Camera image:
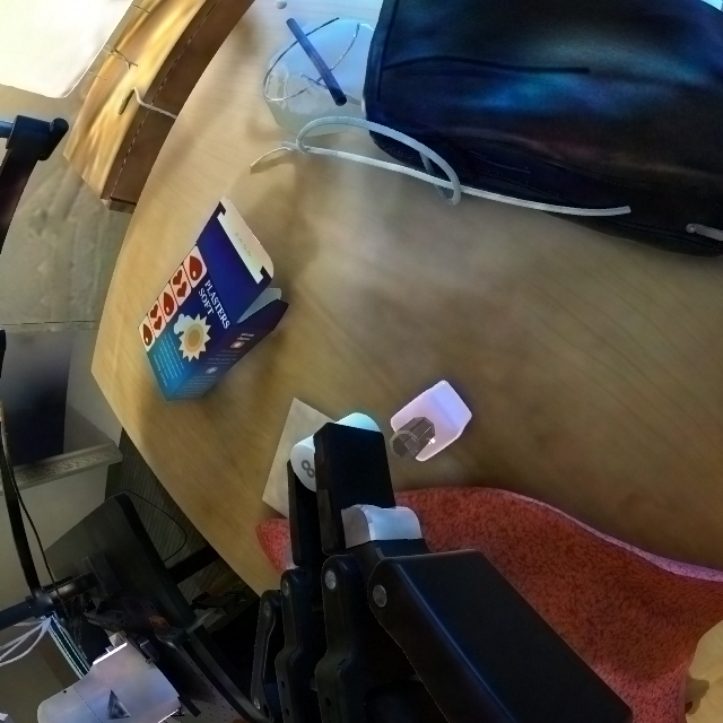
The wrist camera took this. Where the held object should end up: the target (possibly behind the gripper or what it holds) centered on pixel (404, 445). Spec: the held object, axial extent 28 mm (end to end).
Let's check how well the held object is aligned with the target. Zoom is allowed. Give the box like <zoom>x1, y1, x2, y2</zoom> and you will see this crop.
<zoom>270, 350, 450, 530</zoom>
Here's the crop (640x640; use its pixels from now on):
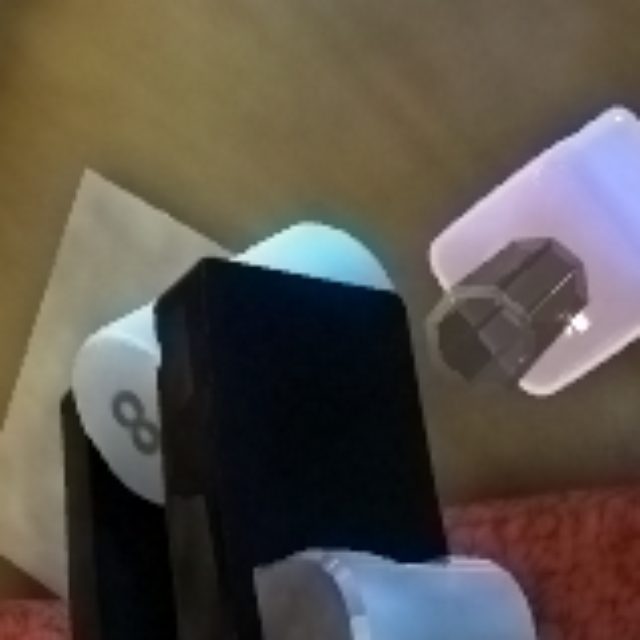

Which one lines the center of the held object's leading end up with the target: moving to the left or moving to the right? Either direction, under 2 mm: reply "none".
right

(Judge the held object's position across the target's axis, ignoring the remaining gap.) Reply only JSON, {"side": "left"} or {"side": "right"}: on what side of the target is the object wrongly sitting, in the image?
{"side": "left"}

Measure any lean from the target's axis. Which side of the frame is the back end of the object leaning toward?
Left

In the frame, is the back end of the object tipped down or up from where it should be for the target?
down

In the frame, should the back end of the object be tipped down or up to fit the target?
up

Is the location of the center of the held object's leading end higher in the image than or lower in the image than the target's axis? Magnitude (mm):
8.3 mm higher

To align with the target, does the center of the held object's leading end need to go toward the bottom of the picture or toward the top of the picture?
down

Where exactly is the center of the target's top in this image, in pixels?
(480, 340)

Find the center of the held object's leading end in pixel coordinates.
(330, 305)

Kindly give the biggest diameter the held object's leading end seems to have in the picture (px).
176

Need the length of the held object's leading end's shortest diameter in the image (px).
123

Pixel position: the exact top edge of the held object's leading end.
(322, 223)

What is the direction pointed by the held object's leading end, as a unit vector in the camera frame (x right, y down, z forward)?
[0.61, -0.23, 0.76]

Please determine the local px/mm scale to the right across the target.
8.5

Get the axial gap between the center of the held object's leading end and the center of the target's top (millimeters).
18.5

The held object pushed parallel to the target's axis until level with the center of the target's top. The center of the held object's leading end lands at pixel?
(400, 260)
